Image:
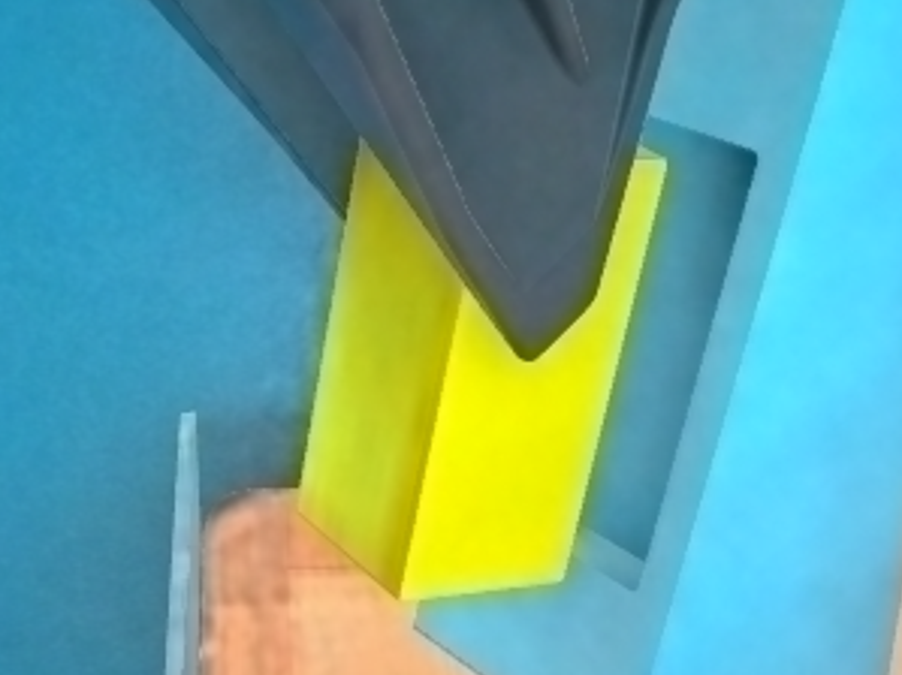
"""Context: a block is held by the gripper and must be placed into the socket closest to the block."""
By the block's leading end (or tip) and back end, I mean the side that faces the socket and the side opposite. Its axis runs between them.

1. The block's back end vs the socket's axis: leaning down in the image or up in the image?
down
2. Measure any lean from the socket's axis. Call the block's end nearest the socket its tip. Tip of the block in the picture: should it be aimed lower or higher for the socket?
lower
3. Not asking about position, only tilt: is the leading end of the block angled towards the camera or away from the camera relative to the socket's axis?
towards
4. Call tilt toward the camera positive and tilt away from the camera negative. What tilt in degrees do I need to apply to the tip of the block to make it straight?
-4°
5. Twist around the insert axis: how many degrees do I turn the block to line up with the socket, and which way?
2°, counterclockwise
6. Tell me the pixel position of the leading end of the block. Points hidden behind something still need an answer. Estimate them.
(552, 344)
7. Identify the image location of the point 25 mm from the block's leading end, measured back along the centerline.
(399, 353)
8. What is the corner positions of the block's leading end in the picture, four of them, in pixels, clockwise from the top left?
(537, 98), (673, 158), (566, 584), (452, 497)
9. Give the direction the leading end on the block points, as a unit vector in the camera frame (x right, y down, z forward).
[0.90, -0.11, 0.41]
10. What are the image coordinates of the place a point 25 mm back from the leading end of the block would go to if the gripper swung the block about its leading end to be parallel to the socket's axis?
(407, 347)
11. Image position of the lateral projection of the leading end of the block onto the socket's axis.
(550, 349)
